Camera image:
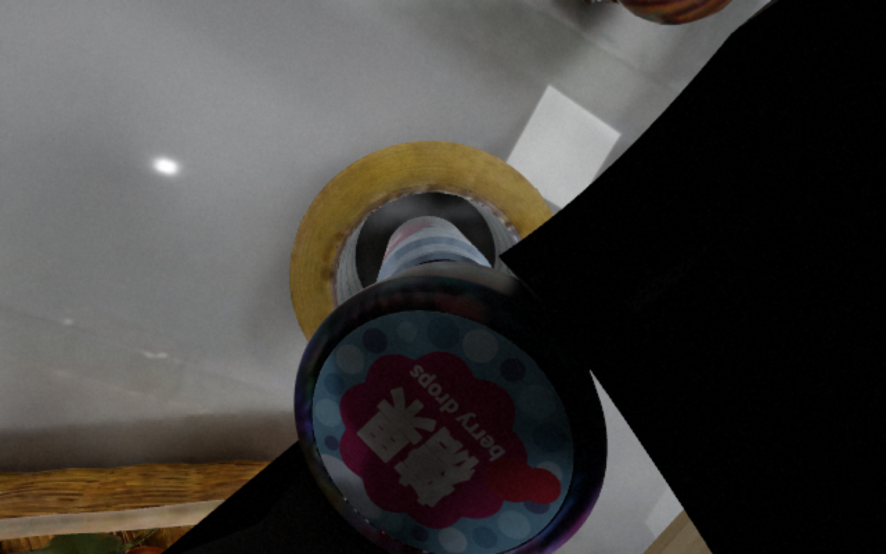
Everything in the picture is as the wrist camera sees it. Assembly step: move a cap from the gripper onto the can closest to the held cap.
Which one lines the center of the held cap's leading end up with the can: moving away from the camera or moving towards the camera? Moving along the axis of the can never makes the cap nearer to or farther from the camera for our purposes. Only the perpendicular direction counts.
Away
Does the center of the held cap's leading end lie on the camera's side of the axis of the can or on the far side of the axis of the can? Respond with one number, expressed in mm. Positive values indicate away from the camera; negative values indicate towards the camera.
-2.9
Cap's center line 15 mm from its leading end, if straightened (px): (467, 442)
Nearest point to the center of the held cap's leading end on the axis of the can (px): (460, 395)
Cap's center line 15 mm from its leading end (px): (434, 431)
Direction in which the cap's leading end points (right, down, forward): [0.24, -0.17, 0.95]
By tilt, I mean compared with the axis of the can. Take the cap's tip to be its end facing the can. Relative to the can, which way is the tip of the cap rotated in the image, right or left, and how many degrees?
Right, 18 degrees
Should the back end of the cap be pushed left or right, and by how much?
Right, 18°
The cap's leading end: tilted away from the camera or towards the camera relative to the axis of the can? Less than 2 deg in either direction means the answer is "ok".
Away
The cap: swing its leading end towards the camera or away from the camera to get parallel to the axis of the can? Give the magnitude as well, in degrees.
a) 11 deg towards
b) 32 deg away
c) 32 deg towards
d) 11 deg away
a
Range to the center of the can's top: 10.6 cm
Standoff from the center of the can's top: 40.8 mm
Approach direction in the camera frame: [-0.10, -0.30, 0.95]
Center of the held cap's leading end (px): (454, 384)
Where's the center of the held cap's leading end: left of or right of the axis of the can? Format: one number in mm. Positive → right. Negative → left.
-0.7
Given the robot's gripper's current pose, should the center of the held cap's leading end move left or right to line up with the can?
Right
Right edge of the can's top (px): (502, 299)
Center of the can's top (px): (441, 313)
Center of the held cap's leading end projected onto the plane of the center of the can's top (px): (437, 306)
